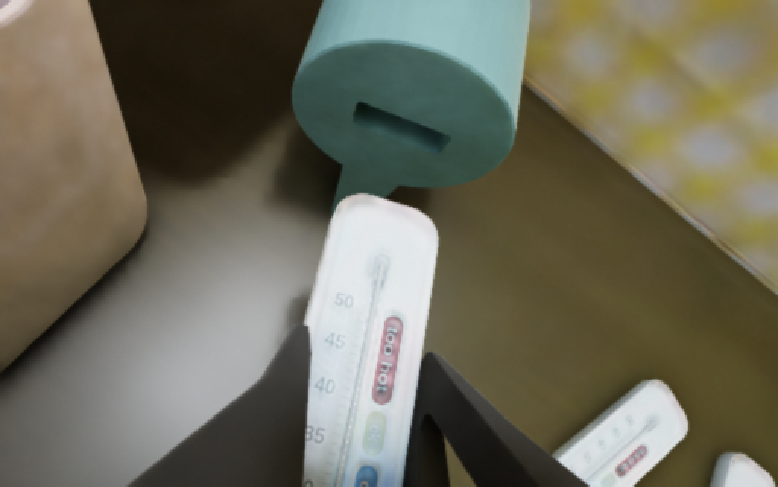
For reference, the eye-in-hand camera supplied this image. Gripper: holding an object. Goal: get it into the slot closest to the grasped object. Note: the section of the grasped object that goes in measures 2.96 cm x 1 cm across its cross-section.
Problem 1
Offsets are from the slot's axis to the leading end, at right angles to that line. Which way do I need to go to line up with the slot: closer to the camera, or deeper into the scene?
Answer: Deeper into the scene.
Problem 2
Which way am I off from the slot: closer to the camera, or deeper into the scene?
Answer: Closer to the camera.
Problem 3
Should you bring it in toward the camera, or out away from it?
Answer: Out away from it
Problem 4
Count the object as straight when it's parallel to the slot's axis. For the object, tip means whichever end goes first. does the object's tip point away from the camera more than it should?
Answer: yes
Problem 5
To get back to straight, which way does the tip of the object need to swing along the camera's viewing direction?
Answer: Toward the camera
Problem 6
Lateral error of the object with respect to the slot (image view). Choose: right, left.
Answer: Right
